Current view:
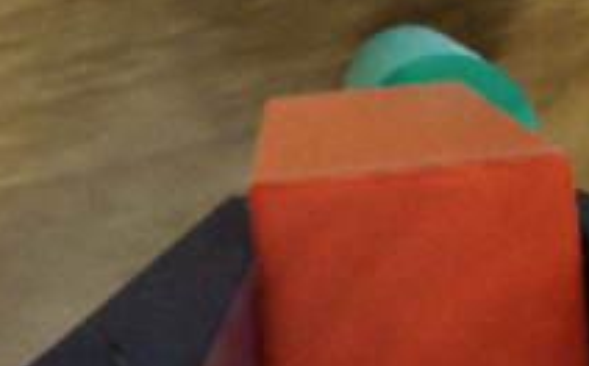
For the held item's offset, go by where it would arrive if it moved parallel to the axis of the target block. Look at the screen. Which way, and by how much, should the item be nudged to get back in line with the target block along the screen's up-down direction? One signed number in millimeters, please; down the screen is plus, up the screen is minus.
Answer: -4.5 mm
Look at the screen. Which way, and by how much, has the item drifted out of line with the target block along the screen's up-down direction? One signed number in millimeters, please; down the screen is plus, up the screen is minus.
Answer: +4.5 mm
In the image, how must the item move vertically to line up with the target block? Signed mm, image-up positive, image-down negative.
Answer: +4.5 mm
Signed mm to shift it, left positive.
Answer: -12.5 mm
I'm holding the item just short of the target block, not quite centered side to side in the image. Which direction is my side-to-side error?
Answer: Leftward.
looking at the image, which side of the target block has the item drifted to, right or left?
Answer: left
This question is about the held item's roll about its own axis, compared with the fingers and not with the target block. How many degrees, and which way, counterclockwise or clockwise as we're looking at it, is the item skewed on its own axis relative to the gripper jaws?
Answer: 6 degrees counterclockwise
